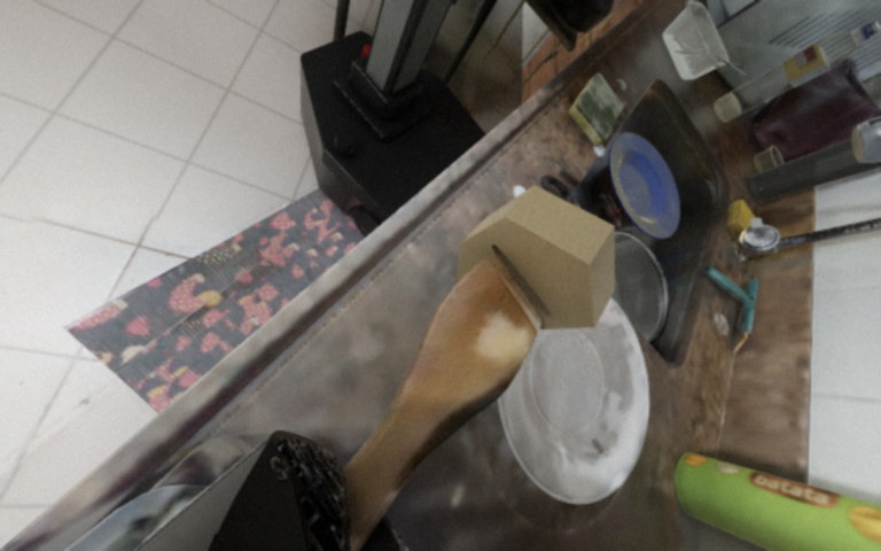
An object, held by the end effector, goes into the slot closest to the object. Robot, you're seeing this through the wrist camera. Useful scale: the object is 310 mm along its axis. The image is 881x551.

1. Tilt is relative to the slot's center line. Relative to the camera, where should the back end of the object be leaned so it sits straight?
Away from the camera
